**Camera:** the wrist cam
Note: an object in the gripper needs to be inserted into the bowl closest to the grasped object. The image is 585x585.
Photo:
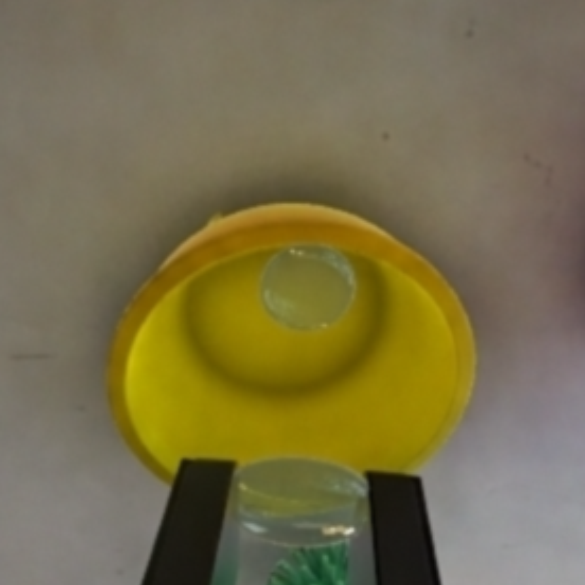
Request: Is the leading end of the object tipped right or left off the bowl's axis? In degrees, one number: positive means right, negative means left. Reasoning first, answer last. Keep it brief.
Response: Leading end at [300, 480]
10 mm back along its center line: [295, 557]
If it were straight, that would be at [307, 544]
The difference has a component of 14.0 px left
At about 8.05 px/mm, that's 14.0 / 8.05 = 1.7 mm
Its tail end leans asin(1.7 / 10) = 10° that way, so its leading end points right
=> 10
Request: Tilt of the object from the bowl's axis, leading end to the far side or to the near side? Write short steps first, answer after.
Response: If it were straight, the object would be seen about 49° from end-on
It's seen about 68° from end-on
Its tail end leans 68 - 49 = 19° to the far side, so its leading end points to the near side
=> Near side
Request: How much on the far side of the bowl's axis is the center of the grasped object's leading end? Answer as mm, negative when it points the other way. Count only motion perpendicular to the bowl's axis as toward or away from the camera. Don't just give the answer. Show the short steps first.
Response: Leading end at [300, 480], bowl at [295, 398]
Gap along the axis ≈ 15.0 mm
Pushed straight in, it lands at [291, 408]
Its miss has a component of 10.1 px to the far side
Scale that way ≈ 4.69 px/mm
Offset = 10.1 / 4.69 = 2.2 mm
=> 2.2
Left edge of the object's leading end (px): [229, 477]
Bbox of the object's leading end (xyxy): [228, 449, 372, 505]
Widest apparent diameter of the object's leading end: 144 px
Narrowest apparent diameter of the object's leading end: 56 px
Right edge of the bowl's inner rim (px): [457, 378]
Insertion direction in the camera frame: [-0.08, -0.52, 0.85]
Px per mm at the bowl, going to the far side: 4.8
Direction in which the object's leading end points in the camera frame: [0.07, -0.77, 0.63]
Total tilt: 21°
